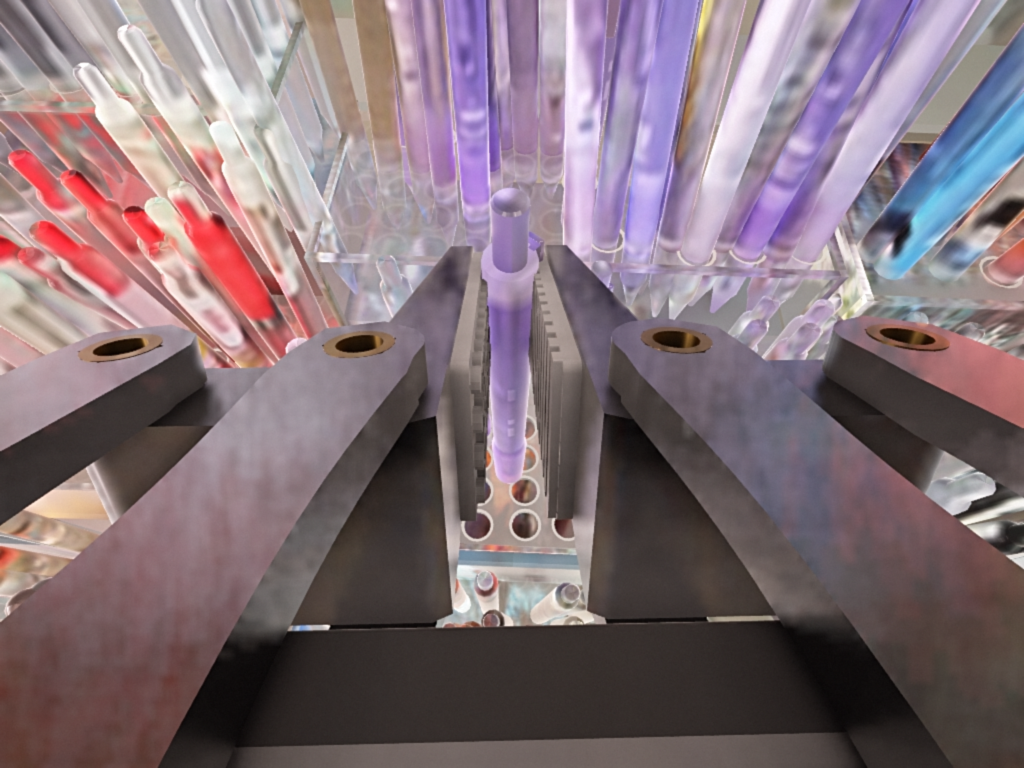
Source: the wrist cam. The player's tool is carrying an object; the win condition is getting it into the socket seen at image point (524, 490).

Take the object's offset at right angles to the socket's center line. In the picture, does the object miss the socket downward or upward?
It misses downward in the picture.
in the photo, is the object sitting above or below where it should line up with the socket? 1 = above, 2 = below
2
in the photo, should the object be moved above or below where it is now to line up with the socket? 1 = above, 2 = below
1
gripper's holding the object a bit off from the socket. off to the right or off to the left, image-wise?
to the left
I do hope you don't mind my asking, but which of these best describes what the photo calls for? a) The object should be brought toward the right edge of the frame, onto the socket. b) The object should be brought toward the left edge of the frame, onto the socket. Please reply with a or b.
a
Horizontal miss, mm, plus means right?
-6.9 mm
